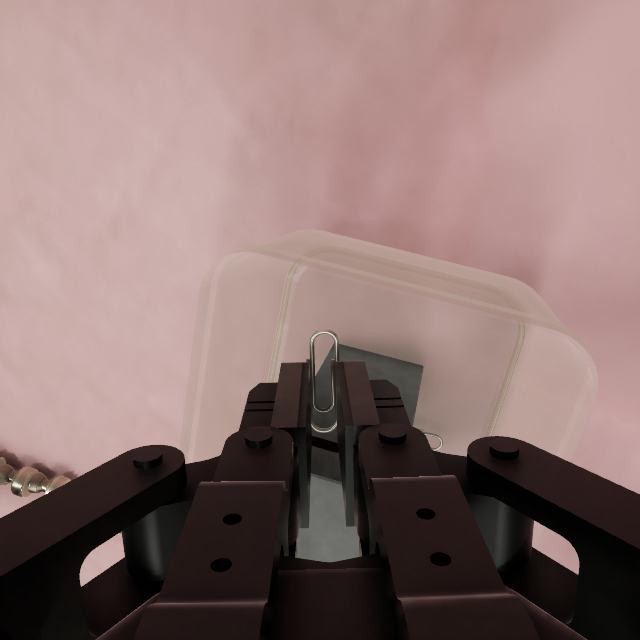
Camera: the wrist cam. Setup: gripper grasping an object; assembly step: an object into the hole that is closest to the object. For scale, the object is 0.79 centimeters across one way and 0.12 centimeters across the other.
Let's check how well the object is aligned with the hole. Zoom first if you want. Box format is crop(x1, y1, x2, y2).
crop(170, 290, 410, 530)
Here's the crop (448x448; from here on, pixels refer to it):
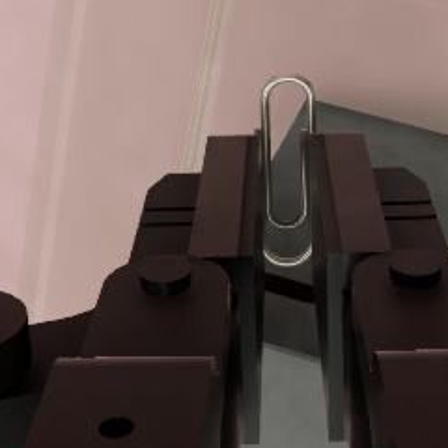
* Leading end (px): (288, 266)
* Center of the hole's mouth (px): (279, 285)
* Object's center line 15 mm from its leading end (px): (286, 168)
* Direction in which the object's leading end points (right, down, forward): [0.02, 0.92, 0.39]
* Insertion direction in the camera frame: [-0.18, 0.91, 0.36]
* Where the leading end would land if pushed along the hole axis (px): (279, 306)
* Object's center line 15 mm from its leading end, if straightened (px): (309, 168)
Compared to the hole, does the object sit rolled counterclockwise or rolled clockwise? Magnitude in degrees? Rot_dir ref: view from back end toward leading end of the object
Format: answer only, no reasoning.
15.5 degrees counterclockwise
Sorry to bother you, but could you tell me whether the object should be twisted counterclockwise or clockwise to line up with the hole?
Clockwise
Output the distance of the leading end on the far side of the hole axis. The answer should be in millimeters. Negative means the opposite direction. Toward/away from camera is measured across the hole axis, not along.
-5.2
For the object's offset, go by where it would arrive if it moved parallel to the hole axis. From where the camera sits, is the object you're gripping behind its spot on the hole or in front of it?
In front
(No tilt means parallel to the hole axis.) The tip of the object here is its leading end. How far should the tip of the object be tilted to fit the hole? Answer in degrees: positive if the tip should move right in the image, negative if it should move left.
-11.5°
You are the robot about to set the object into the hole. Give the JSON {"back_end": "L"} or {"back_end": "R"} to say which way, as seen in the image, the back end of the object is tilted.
{"back_end": "L"}
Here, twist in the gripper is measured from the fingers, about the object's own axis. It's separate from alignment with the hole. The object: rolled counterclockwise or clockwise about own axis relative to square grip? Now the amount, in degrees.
1.9 degrees counterclockwise
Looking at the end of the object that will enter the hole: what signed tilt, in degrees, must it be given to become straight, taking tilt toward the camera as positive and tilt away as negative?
3.2°
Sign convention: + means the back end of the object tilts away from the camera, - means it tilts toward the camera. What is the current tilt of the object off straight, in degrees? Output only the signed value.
-3.2
